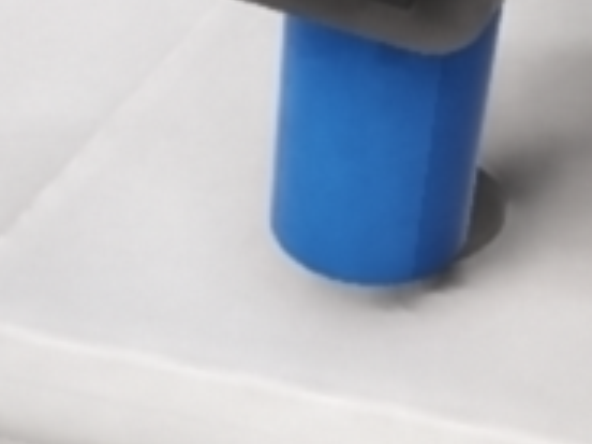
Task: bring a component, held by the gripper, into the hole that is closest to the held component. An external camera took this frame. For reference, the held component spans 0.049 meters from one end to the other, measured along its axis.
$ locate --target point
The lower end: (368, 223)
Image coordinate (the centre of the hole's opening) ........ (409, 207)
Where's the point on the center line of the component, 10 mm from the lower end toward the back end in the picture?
(380, 127)
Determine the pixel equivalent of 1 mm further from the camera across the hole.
6.9
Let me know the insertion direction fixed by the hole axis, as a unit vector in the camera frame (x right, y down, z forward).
[-0.04, 0.85, 0.53]
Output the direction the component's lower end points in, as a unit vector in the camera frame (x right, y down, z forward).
[-0.18, 0.81, 0.56]
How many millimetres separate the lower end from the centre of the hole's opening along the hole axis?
3.4 mm
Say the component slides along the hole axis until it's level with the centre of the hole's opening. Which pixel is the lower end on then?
(370, 255)
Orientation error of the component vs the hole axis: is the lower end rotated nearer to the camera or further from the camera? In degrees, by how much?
3.2 deg further
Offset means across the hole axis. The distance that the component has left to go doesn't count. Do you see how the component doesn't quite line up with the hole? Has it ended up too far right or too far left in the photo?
It's ended up too far left.
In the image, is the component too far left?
Yes
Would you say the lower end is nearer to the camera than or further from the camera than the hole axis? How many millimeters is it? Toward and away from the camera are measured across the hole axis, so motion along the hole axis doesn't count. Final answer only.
6.4 mm nearer
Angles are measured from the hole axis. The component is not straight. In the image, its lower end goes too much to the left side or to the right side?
left
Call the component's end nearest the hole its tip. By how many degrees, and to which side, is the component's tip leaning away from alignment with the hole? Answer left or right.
7.2 degrees, left
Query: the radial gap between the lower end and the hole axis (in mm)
7.3
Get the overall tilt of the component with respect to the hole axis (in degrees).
7.9
